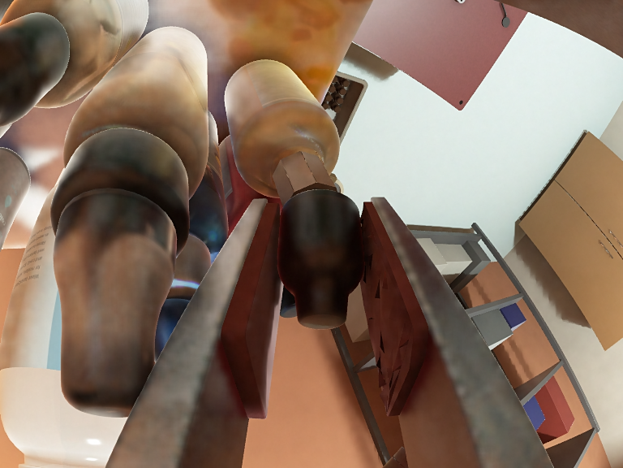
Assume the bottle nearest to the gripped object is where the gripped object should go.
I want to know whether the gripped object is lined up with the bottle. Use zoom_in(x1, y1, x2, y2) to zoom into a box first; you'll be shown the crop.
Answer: zoom_in(240, 150, 490, 400)
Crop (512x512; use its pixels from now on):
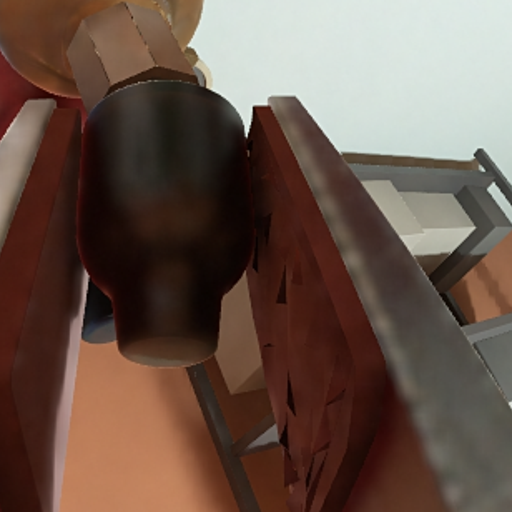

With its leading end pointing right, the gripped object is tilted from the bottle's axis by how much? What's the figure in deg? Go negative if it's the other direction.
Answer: 18

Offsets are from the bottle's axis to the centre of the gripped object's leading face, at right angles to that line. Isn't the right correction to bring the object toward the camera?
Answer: Yes

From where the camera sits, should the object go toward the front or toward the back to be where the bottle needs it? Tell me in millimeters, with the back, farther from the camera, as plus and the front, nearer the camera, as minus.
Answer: -0.7 mm

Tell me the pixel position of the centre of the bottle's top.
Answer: (149, 114)

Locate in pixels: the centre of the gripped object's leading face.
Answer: (163, 136)

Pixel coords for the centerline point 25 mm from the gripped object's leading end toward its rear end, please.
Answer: (166, 332)

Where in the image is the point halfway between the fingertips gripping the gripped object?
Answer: (163, 185)

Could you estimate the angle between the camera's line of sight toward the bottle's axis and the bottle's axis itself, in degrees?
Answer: 46°

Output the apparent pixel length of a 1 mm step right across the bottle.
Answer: 8.2

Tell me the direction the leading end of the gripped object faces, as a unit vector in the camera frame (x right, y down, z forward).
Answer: [0.01, -0.79, 0.61]

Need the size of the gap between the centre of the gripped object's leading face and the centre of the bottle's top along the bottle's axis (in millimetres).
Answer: 3.6 mm

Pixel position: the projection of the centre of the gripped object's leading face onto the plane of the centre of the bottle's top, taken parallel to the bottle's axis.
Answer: (154, 116)
